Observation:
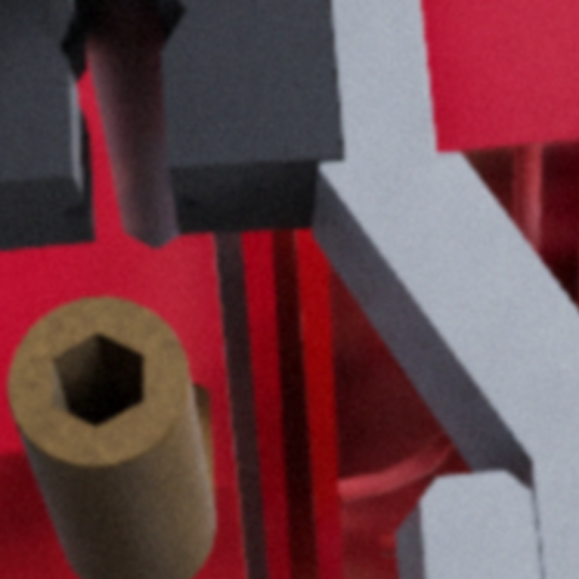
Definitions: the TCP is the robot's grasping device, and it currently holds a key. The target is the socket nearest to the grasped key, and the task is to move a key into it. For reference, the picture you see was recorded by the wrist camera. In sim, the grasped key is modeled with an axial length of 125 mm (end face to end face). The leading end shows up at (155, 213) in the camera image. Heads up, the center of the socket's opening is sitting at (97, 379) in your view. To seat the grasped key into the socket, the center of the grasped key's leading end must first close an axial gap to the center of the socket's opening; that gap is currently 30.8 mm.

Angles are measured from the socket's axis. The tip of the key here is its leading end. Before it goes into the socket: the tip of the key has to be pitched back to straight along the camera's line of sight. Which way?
Toward the lens

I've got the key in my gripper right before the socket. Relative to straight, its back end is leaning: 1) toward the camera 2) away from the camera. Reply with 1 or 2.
1
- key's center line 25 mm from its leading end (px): (140, 127)
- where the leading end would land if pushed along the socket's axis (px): (181, 354)
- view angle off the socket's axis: 22 degrees
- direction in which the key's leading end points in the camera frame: [0.02, 0.33, 0.94]
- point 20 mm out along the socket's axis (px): (74, 294)
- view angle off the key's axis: 15 degrees
